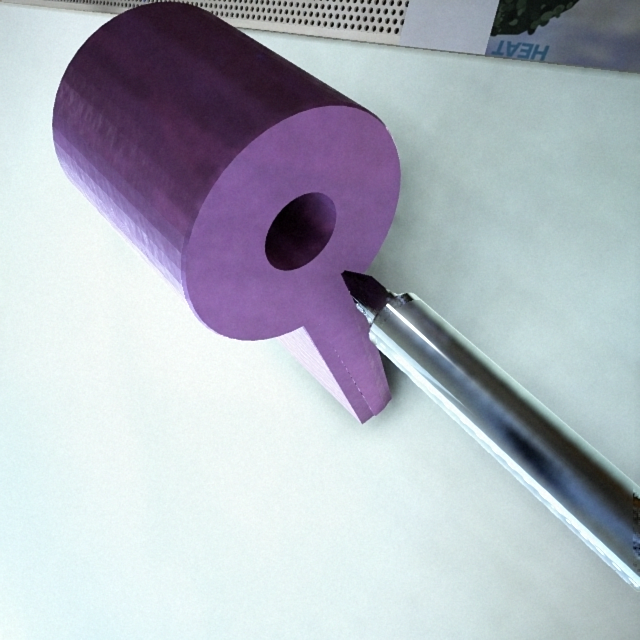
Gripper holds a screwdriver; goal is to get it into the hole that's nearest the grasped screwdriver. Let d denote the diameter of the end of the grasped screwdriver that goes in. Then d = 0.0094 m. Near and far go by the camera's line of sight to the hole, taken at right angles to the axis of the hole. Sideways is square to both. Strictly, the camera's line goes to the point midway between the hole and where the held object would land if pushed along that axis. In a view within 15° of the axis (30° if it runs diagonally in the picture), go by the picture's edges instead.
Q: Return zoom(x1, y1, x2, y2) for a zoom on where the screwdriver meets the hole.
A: zoom(230, 140, 500, 410)
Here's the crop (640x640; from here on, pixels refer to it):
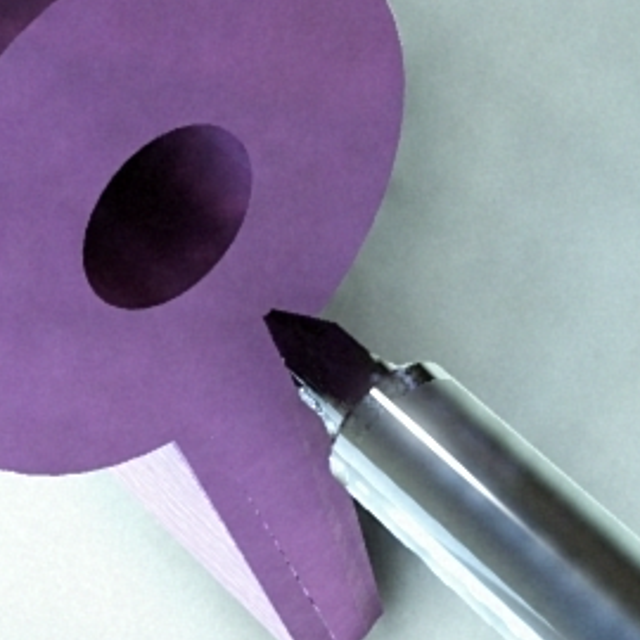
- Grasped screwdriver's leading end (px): (268, 316)
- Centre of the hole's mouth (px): (169, 219)
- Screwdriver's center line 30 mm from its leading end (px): (606, 619)
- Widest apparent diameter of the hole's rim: 211 px
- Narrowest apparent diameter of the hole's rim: 135 px
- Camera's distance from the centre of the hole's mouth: 11.5 cm
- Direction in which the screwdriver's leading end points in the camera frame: [-0.62, -0.60, 0.50]
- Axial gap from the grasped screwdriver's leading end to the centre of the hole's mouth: 6.0 mm
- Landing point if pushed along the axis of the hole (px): (212, 269)
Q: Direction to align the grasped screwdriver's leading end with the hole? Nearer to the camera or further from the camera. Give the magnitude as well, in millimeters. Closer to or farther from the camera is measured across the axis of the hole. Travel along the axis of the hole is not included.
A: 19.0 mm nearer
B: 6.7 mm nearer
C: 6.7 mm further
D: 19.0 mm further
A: B
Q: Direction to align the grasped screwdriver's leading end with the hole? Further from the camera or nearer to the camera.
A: Nearer
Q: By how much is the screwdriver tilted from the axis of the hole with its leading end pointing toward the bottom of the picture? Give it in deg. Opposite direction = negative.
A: -2
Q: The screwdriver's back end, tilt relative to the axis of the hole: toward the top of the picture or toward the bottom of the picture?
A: Down
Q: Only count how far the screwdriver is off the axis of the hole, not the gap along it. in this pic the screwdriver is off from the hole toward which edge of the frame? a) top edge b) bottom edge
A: b
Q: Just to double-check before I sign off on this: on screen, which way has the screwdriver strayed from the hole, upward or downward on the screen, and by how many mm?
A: Downward, 0.7 mm
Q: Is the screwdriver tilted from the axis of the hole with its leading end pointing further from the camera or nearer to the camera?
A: Nearer
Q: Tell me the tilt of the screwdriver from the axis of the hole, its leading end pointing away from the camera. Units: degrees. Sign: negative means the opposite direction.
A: -5
